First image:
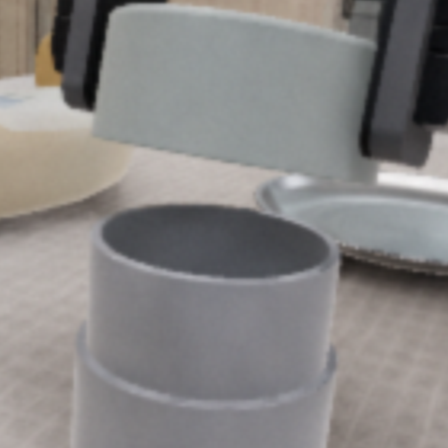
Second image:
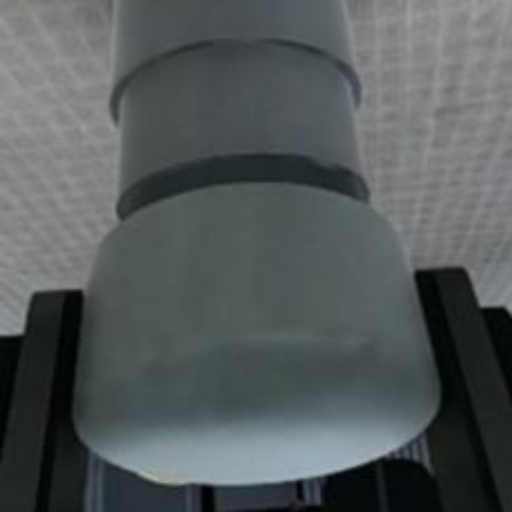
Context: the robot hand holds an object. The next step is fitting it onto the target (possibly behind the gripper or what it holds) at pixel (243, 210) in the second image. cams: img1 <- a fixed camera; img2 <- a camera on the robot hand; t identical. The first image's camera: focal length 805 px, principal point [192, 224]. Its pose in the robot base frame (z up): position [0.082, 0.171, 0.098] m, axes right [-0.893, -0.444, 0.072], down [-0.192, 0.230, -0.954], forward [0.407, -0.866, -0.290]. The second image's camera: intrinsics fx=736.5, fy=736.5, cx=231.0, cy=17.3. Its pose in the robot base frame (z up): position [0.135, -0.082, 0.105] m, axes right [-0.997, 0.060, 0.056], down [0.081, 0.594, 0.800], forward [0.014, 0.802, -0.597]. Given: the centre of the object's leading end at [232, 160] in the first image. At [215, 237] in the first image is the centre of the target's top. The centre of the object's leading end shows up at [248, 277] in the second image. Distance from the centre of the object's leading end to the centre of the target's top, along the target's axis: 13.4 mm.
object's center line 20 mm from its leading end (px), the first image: [251, 49]
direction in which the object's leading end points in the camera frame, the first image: [-0.17, 0.98, 0.10]
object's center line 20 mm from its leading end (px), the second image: [257, 407]
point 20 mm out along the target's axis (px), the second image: [251, 328]
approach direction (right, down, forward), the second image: [-0.06, -0.80, 0.60]
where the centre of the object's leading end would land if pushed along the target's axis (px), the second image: [242, 199]
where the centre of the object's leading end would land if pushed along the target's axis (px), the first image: [226, 231]
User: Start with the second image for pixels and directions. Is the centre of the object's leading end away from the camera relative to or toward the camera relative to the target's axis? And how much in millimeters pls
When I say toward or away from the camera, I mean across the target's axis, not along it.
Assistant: toward, 4.6 mm
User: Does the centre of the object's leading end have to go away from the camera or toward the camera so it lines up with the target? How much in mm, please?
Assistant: away, 4.6 mm
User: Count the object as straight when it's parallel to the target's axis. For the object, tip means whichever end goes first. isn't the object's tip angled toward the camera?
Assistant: no
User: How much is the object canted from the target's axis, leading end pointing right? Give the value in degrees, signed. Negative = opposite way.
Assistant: 0
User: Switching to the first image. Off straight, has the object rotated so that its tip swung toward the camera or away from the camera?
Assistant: Toward the camera
